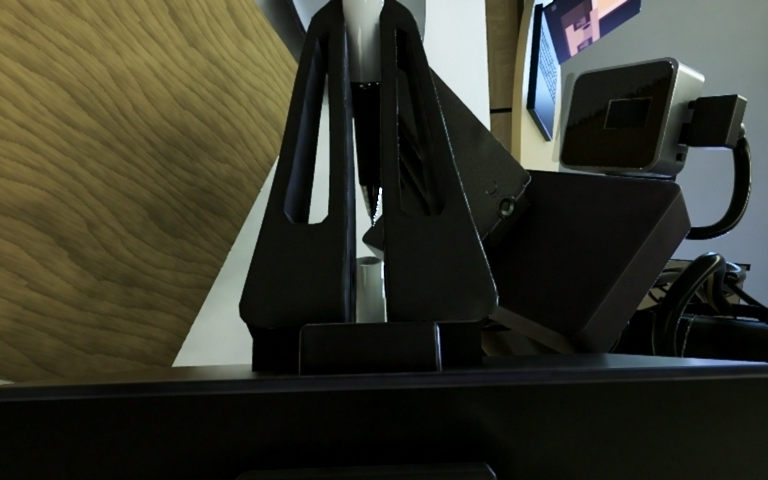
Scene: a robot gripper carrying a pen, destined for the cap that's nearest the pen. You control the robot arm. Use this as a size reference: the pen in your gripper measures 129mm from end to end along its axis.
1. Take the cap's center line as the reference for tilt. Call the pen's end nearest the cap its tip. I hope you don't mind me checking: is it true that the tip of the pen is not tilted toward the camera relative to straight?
Yes
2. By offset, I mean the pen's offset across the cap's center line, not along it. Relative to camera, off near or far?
Near
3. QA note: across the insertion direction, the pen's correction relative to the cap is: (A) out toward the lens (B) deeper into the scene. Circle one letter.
B
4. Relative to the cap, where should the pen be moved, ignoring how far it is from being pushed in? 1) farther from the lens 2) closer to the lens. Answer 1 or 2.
1
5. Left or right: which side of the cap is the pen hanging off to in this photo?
right
